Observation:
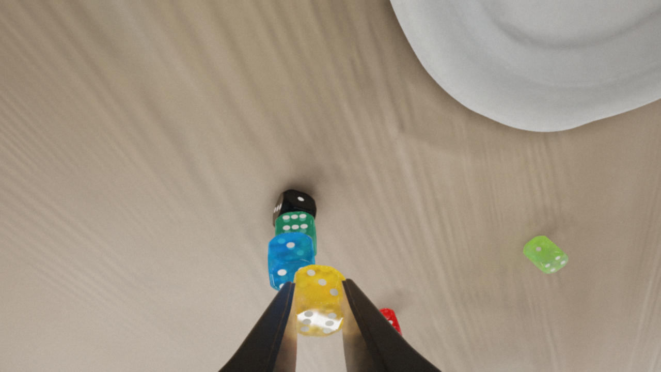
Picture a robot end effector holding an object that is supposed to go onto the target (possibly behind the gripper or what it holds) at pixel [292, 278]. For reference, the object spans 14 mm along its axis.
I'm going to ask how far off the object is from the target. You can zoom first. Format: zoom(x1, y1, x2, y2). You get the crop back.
zoom(250, 220, 400, 370)
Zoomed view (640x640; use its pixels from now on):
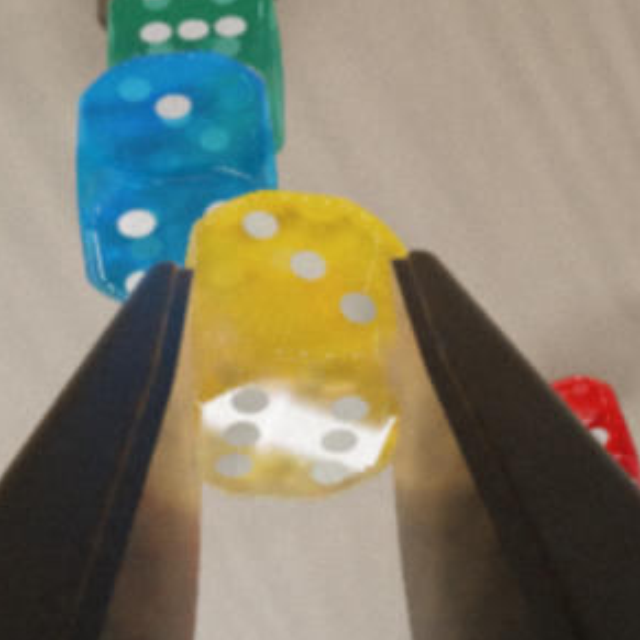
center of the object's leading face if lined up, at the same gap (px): (184, 273)
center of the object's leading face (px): (285, 258)
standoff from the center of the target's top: 2.2 mm
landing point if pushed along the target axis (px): (281, 234)
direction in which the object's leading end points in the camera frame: [-0.06, -0.50, 0.86]
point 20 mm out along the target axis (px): (199, 518)
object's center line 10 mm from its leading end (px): (289, 380)
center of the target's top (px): (183, 250)
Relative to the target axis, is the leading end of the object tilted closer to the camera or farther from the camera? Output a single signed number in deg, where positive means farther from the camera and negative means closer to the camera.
1
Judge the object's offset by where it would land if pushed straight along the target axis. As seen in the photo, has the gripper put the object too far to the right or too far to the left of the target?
It has put it too far to the right.
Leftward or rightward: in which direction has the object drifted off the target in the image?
Rightward
